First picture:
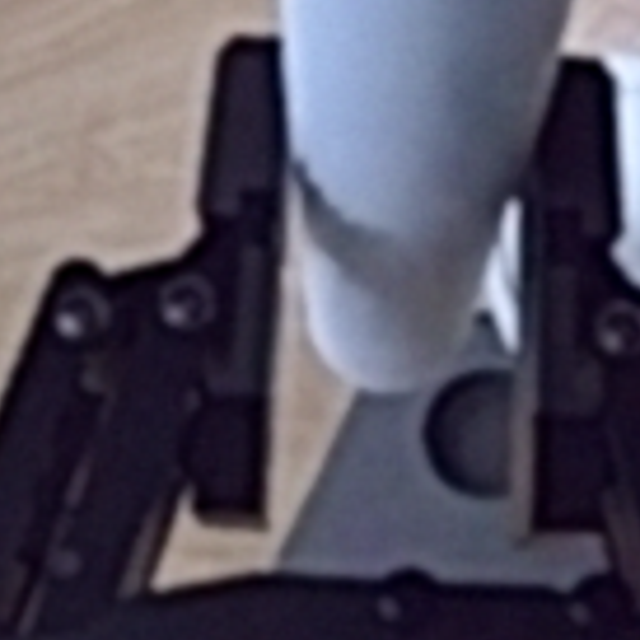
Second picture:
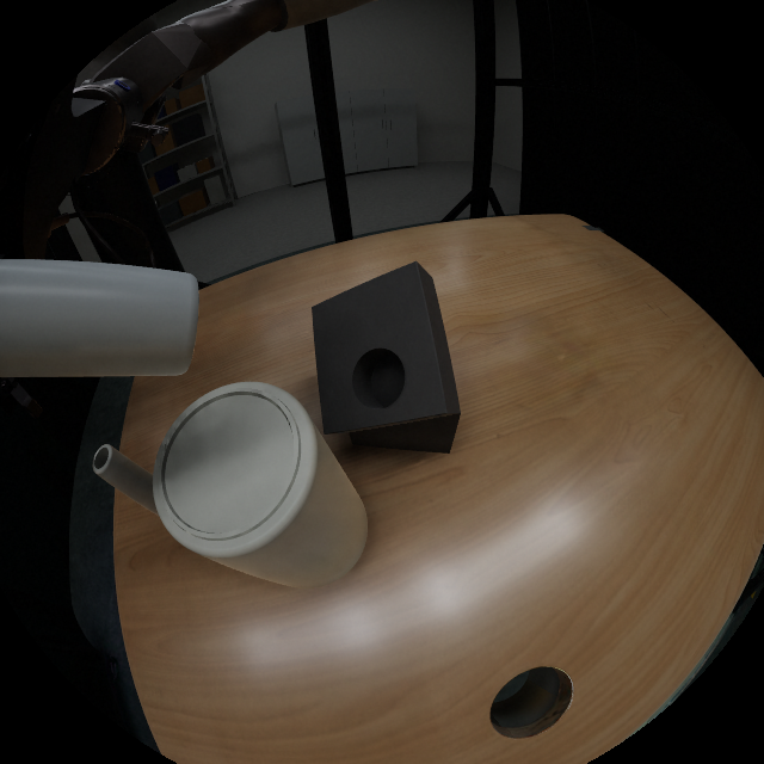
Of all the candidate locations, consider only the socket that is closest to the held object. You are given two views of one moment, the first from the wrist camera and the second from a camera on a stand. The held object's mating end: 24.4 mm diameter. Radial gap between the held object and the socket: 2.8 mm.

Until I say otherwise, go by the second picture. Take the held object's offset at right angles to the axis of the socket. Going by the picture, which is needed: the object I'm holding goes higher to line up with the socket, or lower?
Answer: lower
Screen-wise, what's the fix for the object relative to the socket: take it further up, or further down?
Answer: Take it further down on the screen.
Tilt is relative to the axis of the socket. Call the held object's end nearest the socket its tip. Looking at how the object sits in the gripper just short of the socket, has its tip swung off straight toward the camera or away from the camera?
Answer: Its tip has swung 8° toward the camera.
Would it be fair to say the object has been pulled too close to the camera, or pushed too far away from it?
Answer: pulled
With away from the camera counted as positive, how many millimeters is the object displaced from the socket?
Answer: -4.6 mm
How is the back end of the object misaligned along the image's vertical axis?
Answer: Tilted down
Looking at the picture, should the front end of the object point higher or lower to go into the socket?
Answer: lower
